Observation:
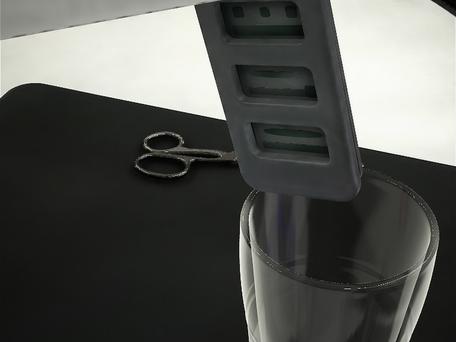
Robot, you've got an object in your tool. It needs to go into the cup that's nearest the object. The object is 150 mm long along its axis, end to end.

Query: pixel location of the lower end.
[302, 193]
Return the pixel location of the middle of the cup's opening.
[339, 220]
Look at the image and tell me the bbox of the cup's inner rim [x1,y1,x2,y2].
[249, 168, 431, 282]
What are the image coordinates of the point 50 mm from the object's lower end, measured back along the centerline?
[275, 79]
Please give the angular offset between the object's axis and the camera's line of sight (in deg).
56°
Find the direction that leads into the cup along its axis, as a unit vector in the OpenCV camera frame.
[0.00, 0.81, 0.58]
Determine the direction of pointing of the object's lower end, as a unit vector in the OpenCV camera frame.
[0.24, 0.82, 0.51]
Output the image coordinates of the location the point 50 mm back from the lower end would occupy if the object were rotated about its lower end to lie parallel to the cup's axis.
[309, 79]
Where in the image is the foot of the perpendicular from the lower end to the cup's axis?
[342, 191]
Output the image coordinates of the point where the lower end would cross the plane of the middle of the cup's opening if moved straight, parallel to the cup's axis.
[300, 223]
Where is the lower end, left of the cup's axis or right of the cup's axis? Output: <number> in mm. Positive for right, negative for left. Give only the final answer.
-15.0
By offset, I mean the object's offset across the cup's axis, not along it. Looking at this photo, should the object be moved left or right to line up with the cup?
It should be moved right.
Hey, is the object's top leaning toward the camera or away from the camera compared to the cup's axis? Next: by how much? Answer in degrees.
away, 2°
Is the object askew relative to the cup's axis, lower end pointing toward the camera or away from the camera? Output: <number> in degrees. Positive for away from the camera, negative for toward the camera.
-2
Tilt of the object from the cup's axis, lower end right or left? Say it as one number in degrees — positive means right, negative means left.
14
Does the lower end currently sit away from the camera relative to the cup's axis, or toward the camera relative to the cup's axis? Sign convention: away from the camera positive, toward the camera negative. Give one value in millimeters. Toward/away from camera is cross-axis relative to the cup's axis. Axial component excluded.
-3.6
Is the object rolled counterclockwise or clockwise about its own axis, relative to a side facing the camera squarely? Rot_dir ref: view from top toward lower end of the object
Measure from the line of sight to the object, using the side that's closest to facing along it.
clockwise
